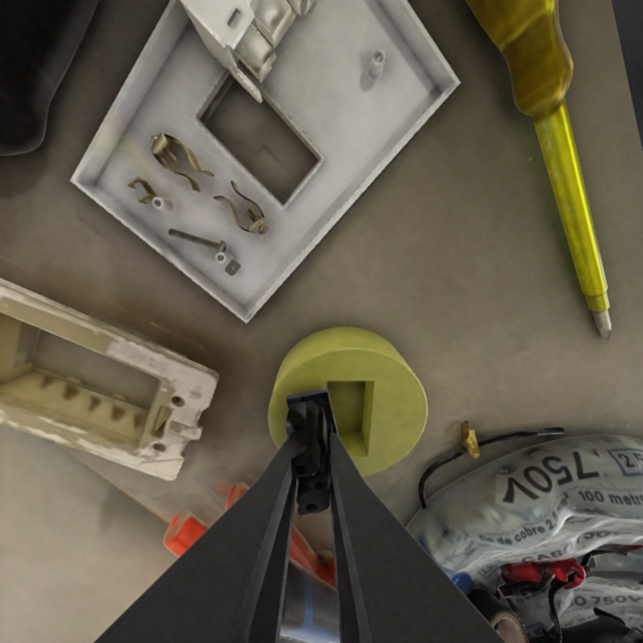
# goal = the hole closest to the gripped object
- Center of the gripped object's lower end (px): [316, 427]
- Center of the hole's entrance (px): [348, 421]
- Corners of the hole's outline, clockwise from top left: [325, 380], [375, 380], [367, 456], [324, 457]
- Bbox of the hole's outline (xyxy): [324, 380, 375, 457]
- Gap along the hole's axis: 1.1 mm
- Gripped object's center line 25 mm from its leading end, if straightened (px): [316, 479]
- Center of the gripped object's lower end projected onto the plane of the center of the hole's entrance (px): [316, 425]
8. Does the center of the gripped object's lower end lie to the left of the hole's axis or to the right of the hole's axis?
Left
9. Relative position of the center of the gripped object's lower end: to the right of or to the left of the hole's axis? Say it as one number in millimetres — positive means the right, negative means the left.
-15.1
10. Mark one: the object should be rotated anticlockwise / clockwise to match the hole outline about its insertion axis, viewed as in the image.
clockwise
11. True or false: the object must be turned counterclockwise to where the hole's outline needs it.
False
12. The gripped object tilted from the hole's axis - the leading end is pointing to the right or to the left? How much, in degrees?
0.0 deg
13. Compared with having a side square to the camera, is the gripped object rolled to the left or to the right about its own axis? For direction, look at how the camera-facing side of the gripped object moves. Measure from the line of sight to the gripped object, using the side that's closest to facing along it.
Left
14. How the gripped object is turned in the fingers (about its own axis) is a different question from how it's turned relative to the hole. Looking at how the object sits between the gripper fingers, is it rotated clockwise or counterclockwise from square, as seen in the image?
Counterclockwise
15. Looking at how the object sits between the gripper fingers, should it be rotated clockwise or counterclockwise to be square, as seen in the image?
Clockwise
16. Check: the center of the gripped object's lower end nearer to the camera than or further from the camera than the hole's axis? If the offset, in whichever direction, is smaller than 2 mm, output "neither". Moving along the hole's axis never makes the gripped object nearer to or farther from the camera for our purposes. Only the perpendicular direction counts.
neither
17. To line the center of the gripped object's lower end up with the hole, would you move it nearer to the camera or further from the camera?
Nearer
